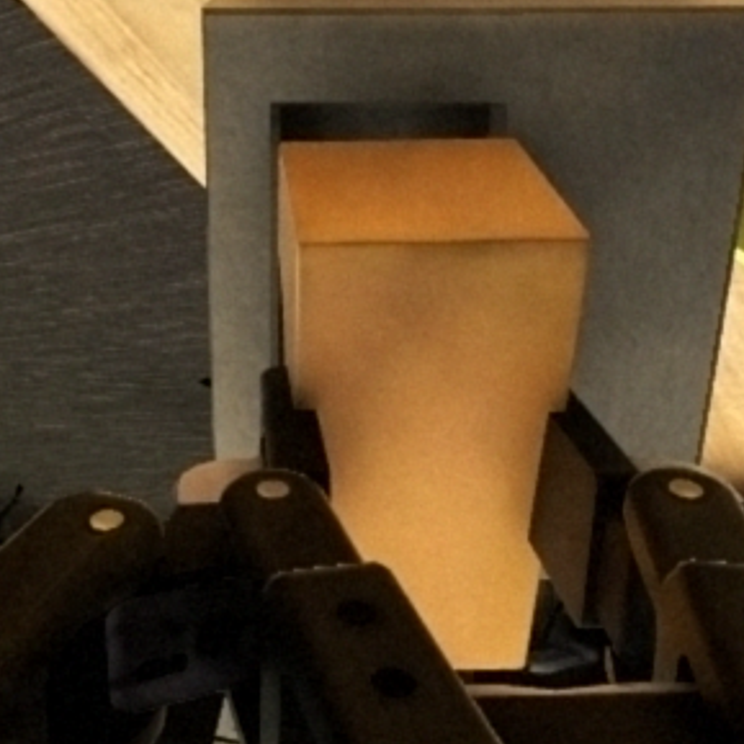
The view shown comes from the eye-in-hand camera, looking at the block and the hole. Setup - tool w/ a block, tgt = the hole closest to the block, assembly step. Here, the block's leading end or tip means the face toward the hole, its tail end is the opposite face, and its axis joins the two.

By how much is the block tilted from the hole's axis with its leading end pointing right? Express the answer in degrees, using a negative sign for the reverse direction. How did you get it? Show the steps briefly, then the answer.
Leading end at x=382, y=343
30 mm back along its center line: x=412, y=445
If it were straight, that would be at x=385, y=428
The difference has a component of 26.5 px right
At about 6.82 px/mm, that's 26.5 / 6.82 = 3.9 mm
Its tail end leans asin(3.9 / 30) = 7° that way, so its leading end points left
So: -7
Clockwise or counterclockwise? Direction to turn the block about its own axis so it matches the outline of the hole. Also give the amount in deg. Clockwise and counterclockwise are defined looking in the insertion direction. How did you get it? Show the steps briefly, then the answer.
Across its leading end, its midline runs from x=275, y=344 to x=489, y=341
Matched to the hole, that would run from x=275, y=346 to x=490, y=339
So it's rolled about 1° clockwise
So: Counterclockwise, 1°
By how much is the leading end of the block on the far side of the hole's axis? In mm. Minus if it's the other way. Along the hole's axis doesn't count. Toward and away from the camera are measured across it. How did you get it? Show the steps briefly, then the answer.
Leading end at x=382, y=343, hole at x=378, y=315
Gap along the axis ≈ 7.0 mm
Pushed straight in, it lands at x=382, y=326
Its miss has a component of 10.8 px away from the camera
Scale that way ≈ 5.1 px/mm
Offset = 10.8 / 5.1 = 2.1 mm
So: 2.1
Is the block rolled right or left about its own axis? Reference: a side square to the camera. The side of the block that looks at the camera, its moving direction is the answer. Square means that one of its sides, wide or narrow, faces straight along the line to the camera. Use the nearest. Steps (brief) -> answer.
Across its leading end, its midline runs from x=275, y=344 to x=489, y=341
Square to the camera, that would run from x=279, y=371 to x=488, y=313
So it's rolled about 17° right
So: Right
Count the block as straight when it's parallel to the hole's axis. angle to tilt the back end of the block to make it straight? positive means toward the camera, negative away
+6°
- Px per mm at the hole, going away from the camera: 5.1
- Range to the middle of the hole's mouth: 19.4 cm
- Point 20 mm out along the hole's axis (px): x=380, y=364
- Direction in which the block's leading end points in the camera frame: [-0.02, -0.45, 0.89]
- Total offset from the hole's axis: 2.2 mm
